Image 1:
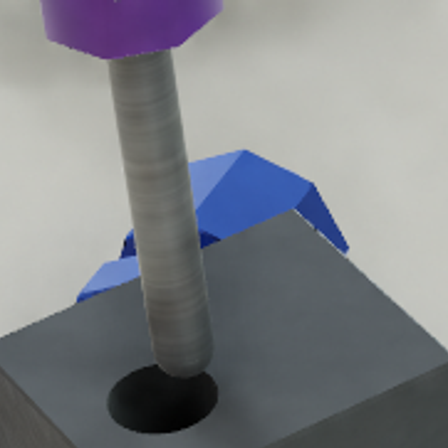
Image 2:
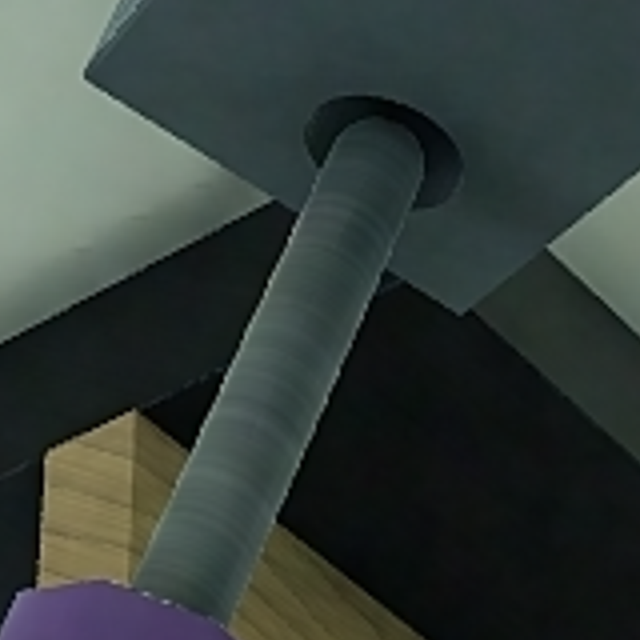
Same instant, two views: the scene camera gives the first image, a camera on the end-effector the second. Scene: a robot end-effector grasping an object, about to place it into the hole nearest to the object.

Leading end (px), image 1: (187, 370)
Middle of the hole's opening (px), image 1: (162, 398)
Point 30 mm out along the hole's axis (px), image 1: (123, 144)
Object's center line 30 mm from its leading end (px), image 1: (148, 116)
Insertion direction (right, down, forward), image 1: [0.12, 0.74, 0.66]
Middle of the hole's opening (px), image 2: (383, 153)
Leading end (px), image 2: (391, 131)
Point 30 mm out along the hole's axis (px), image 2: (224, 518)
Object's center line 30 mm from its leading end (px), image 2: (226, 499)
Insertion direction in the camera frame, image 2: [0.40, -0.74, 0.53]
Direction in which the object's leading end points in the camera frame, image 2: [0.41, -0.74, 0.53]
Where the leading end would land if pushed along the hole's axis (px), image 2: (396, 120)
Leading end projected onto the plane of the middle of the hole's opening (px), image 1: (188, 378)
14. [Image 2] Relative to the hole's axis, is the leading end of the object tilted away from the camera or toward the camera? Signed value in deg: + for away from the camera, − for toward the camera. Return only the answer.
0
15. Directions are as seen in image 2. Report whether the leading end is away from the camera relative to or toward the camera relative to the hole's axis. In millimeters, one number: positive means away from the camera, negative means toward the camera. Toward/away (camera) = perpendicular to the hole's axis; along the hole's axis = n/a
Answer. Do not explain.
-3.6
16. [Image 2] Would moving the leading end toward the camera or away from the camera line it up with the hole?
Away
